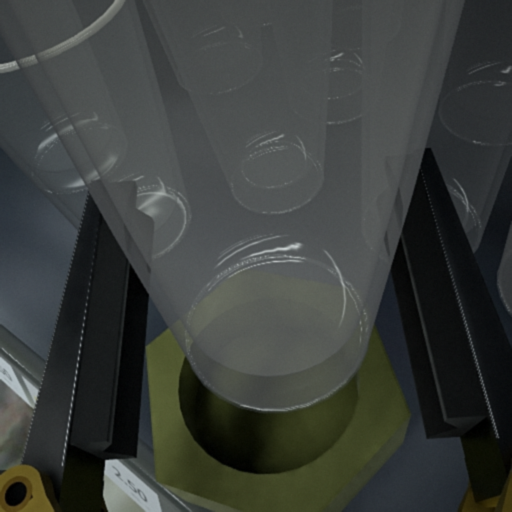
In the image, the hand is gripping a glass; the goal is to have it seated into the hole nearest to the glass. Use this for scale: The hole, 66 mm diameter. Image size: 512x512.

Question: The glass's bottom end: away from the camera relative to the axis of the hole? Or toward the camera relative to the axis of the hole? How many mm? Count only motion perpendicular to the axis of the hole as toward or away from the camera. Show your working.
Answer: Bottom at (275, 327), hole at (266, 376)
Gap along the axis ≈ 20.5 mm
Pushed straight in, it lands at (282, 352)
Its miss has a component of 18.2 px away from the camera
Scale that way ≈ 2.54 px/mm
Offset = 18.2 / 2.54 = 7.2 mm
So: Away, 7.2 mm
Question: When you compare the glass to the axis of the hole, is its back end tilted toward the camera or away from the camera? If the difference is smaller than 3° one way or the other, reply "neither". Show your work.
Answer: Bottom at (275, 327)
50 mm back along its center line: (262, 224)
If it were straight, that would be at (251, 237)
The difference has a component of 9.4 px away from the camera
At about 2.97 px/mm, that's 9.4 / 2.97 = 3.2 mm
Its back end leans asin(3.2 / 50) = 4° that way, so its bottom points toward the camera
So: Away
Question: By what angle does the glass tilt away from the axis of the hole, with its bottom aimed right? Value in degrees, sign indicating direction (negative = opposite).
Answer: -5
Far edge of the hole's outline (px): (244, 302)
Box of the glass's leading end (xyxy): [187, 257, 368, 414]
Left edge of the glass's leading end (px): (187, 351)
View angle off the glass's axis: 32°
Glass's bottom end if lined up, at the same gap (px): (257, 353)
